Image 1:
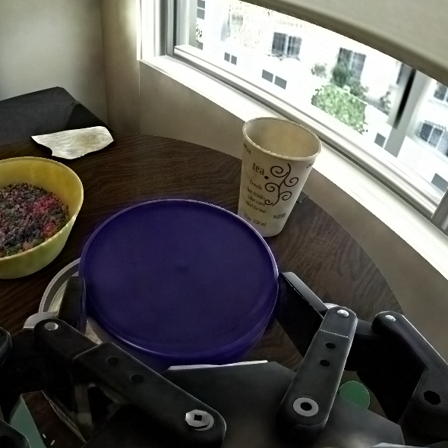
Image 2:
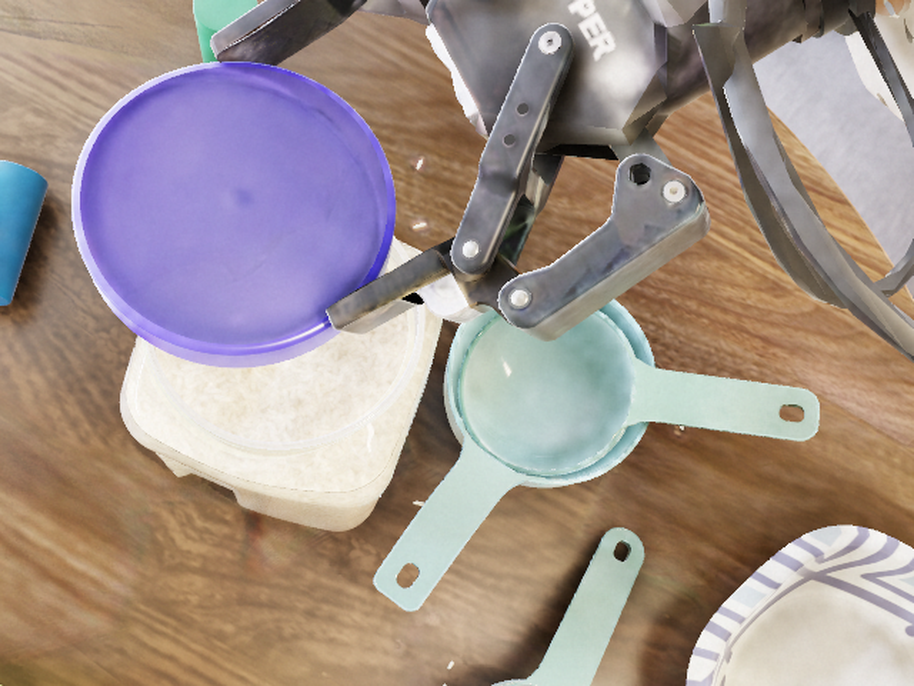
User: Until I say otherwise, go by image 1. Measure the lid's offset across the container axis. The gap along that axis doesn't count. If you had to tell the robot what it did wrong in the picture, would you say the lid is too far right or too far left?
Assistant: I'd say it's too far right.

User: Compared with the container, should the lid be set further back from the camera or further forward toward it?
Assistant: Further forward
